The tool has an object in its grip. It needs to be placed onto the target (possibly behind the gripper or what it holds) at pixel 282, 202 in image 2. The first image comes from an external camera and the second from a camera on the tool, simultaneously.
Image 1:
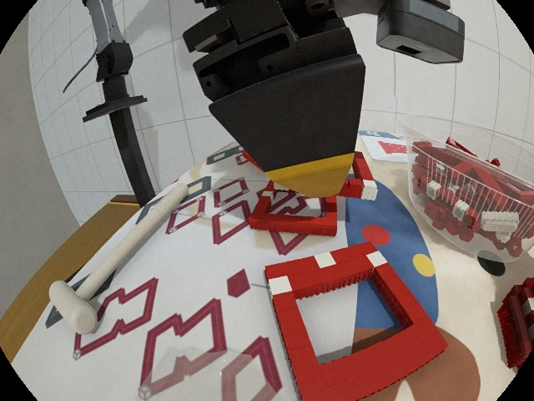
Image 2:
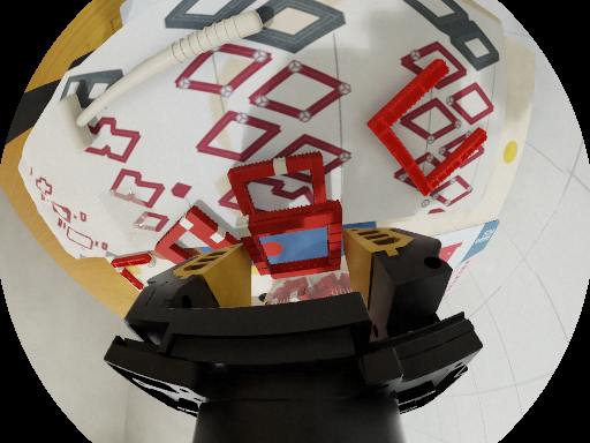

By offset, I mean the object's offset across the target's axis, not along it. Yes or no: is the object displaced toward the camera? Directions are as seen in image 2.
No
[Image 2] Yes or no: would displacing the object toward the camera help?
Yes
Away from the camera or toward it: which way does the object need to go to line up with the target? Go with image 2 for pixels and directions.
toward
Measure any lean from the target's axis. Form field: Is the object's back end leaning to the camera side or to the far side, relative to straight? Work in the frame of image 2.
The back end leans 3° to the far side.
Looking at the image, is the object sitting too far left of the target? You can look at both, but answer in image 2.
No
